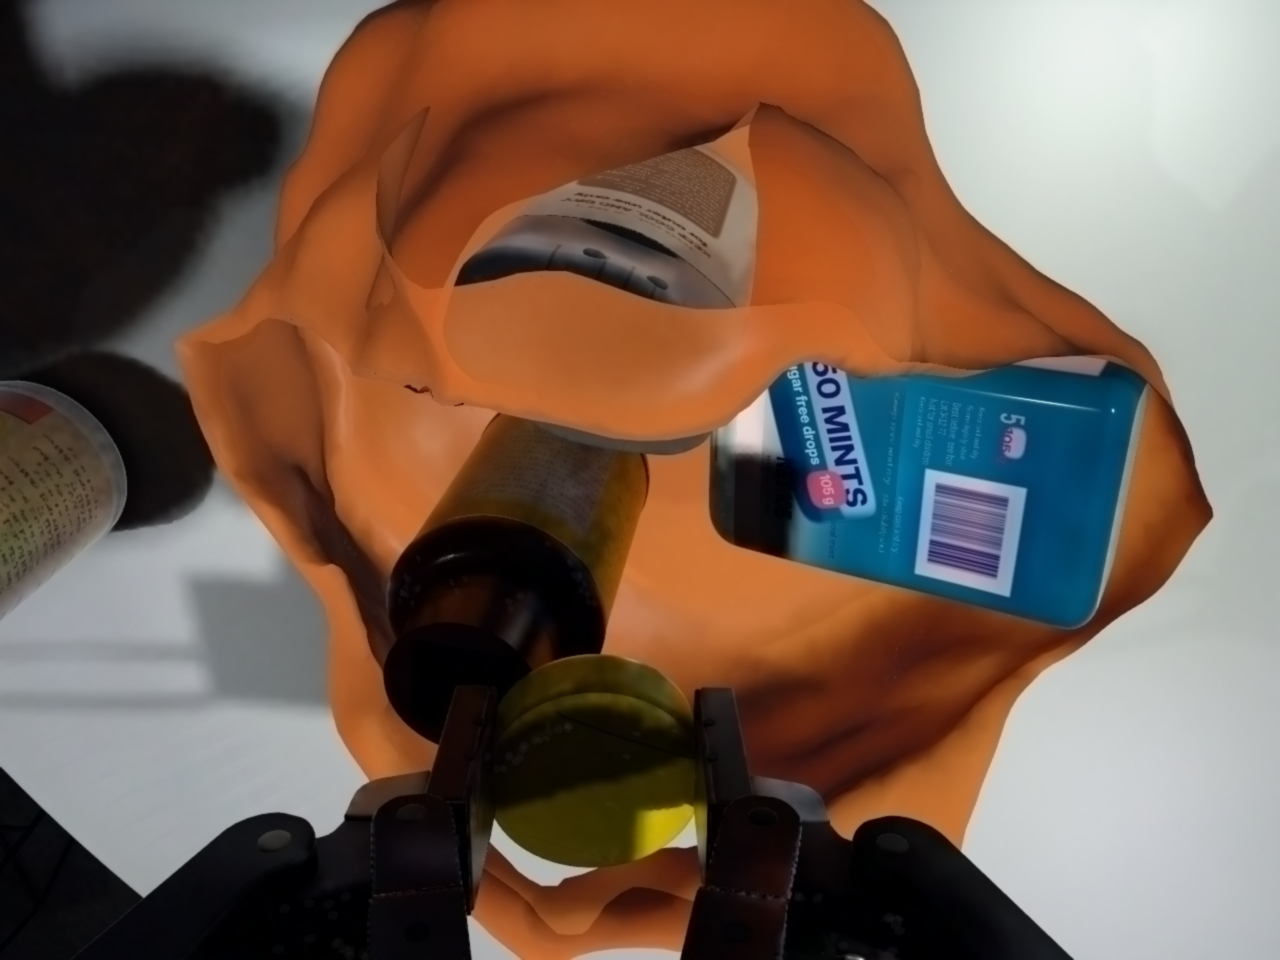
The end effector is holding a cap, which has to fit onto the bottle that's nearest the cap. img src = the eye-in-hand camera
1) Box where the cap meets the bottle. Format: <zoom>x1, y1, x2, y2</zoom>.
<zoom>420, 290, 1090, 960</zoom>
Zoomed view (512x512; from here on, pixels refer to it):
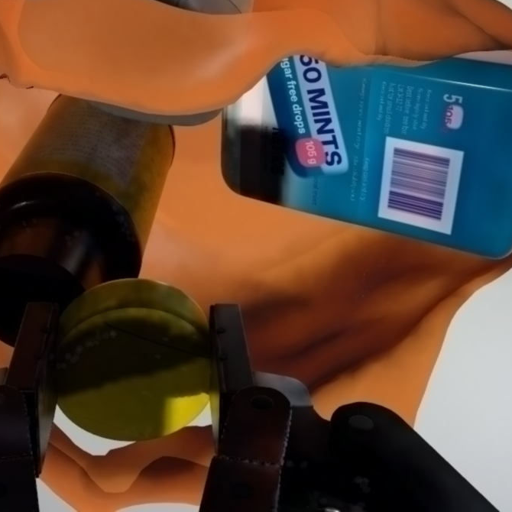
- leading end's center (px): (132, 342)
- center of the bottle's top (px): (31, 305)
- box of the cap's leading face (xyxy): [54, 278, 210, 400]
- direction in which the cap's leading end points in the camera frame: [-0.05, -0.46, 0.89]
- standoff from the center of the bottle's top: 7 mm
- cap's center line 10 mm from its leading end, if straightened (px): (125, 369)
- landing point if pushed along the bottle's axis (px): (137, 324)
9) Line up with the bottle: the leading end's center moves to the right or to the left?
left
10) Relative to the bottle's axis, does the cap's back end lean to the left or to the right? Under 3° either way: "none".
right
